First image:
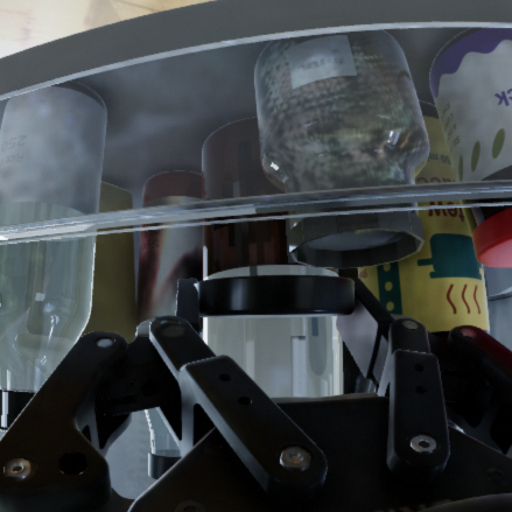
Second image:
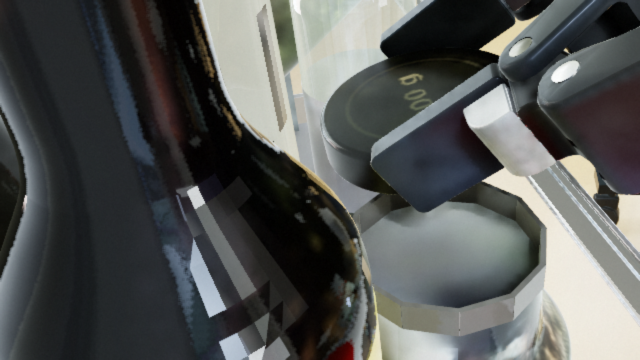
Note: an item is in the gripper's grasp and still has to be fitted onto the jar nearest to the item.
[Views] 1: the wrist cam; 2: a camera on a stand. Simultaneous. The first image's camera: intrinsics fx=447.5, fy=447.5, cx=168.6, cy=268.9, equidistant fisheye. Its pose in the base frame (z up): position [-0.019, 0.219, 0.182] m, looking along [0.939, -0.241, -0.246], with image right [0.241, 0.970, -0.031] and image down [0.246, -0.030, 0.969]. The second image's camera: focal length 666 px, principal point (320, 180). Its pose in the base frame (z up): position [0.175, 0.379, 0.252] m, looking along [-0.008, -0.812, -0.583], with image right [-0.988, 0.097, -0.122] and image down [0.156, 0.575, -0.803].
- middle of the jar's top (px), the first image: (357, 252)
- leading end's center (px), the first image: (273, 283)
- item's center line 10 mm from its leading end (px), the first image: (273, 311)
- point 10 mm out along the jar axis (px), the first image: (359, 278)
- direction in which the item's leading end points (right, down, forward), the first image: [0.01, -0.99, 0.12]
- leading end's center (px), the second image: (425, 131)
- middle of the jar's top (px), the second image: (443, 235)
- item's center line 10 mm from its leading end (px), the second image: (420, 101)
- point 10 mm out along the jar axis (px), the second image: (443, 205)
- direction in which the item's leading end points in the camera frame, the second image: [0.25, 0.78, 0.57]
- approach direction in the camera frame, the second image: [0.12, 0.80, 0.58]
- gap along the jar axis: 11.8 mm
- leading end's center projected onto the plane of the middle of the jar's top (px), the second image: (427, 164)
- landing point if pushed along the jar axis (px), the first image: (272, 252)

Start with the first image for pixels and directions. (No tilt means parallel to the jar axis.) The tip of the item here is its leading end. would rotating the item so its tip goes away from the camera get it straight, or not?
yes

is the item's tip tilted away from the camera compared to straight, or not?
no

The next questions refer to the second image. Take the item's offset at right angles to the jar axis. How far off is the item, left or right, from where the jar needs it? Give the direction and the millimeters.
4.0 mm left
